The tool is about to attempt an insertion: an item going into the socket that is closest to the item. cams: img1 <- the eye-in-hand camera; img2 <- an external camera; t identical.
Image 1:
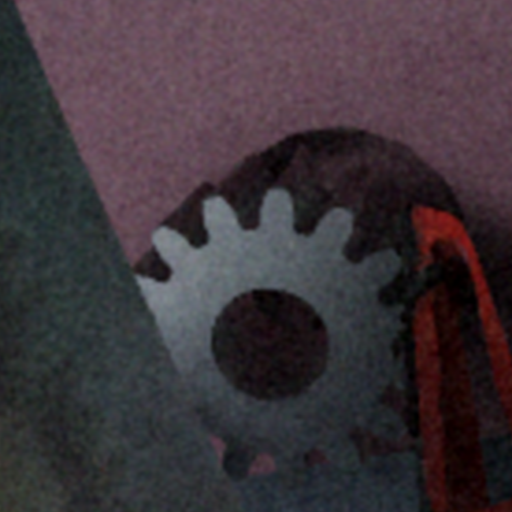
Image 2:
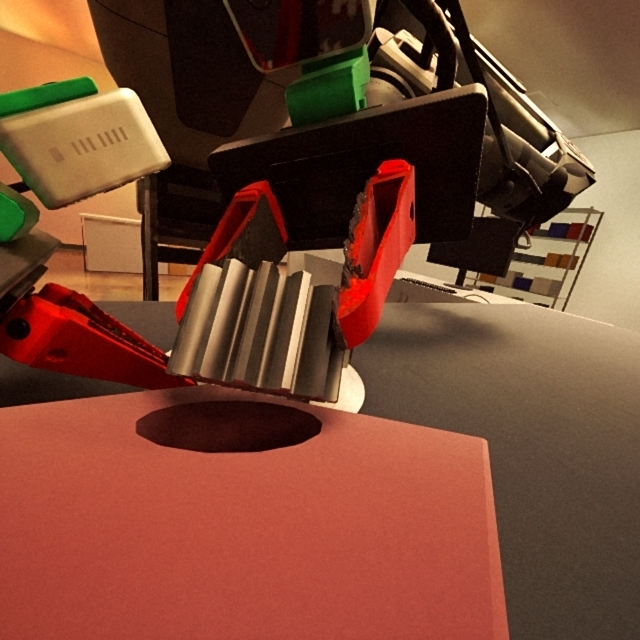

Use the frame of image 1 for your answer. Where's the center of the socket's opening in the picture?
(335, 267)
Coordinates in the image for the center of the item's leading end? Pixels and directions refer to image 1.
(299, 285)
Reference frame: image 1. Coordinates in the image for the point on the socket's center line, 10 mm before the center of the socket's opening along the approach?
(321, 271)
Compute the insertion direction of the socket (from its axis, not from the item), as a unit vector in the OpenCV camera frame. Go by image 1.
[0.28, -0.06, 0.96]
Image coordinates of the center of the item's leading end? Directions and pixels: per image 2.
(255, 389)
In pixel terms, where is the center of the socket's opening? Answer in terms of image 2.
(236, 419)
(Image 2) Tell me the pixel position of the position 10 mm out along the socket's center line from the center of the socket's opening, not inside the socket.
(240, 379)
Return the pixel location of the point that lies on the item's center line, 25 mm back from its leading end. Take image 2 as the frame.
(275, 298)
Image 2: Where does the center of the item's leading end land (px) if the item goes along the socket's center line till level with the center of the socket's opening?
(252, 421)
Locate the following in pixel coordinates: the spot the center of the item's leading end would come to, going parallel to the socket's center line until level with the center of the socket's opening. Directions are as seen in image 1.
(311, 281)
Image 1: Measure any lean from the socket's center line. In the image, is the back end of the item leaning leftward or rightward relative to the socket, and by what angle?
Rightward, 5.1°
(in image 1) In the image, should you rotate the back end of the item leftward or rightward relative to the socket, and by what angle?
Leftward, 5.1°
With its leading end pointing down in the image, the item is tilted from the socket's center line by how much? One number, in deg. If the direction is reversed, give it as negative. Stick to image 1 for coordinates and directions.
-13.4
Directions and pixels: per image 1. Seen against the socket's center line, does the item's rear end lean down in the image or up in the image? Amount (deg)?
Down, 13.4 degrees
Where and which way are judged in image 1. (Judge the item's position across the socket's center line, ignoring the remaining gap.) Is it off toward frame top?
No
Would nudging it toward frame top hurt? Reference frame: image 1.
No
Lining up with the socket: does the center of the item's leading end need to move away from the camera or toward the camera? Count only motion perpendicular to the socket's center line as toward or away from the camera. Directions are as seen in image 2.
Away
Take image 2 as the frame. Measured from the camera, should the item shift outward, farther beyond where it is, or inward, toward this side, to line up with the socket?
Outward
